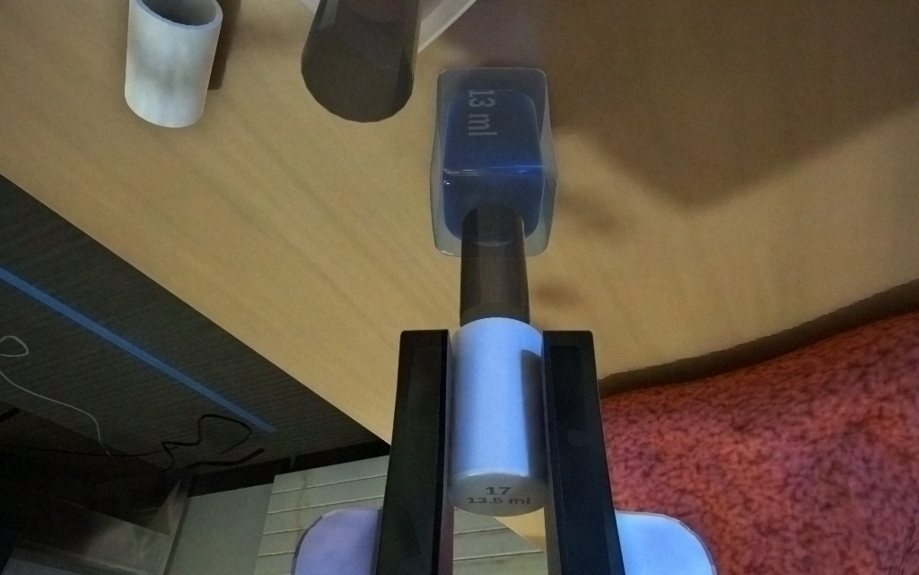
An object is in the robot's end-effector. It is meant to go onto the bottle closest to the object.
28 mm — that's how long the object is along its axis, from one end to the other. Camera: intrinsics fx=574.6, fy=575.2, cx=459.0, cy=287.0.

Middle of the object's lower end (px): (496, 347)
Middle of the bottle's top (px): (494, 323)
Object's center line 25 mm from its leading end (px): (498, 480)
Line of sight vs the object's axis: 53°
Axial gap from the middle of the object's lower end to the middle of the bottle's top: 5.6 mm
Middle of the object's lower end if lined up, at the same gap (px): (495, 348)
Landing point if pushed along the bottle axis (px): (496, 322)
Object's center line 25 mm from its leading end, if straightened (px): (500, 486)
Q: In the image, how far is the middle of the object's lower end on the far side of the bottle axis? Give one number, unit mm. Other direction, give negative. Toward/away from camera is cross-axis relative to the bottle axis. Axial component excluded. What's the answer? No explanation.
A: -0.3
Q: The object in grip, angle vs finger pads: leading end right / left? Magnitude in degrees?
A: 0°
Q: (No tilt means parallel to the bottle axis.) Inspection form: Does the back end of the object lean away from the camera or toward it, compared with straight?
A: The back end leans 5° toward the camera.
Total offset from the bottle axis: 0.4 mm
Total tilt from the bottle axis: 5°
